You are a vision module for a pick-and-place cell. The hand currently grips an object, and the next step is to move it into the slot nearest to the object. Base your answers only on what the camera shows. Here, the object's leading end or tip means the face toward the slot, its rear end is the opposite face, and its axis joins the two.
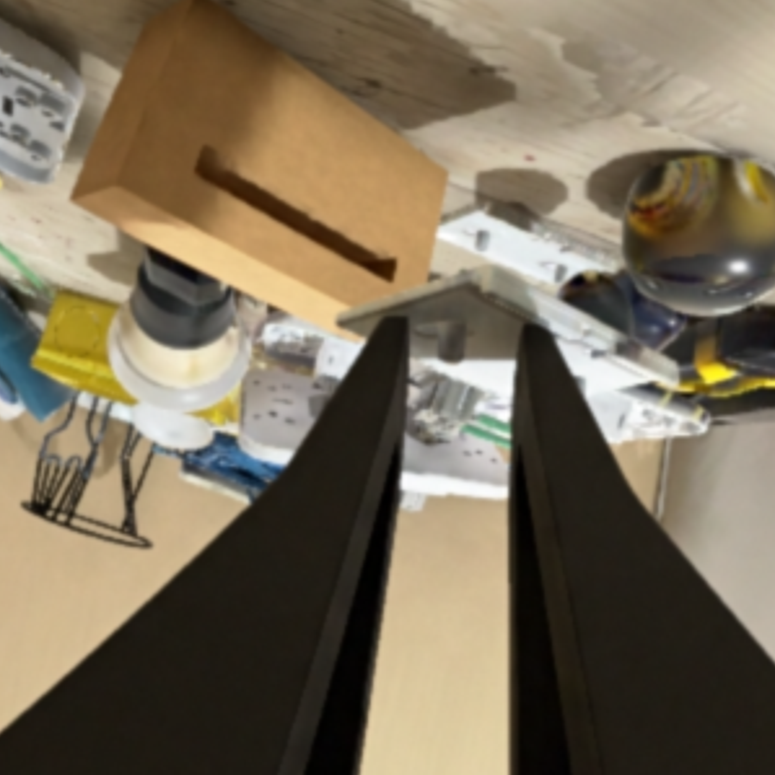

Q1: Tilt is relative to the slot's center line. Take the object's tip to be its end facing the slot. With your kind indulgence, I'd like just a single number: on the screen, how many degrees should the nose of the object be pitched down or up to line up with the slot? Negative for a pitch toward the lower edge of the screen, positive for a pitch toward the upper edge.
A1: +9.4°
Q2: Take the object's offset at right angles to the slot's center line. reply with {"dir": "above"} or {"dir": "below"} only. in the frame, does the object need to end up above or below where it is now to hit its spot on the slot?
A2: {"dir": "above"}
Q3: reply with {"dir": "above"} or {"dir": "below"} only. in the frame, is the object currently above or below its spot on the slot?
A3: {"dir": "below"}
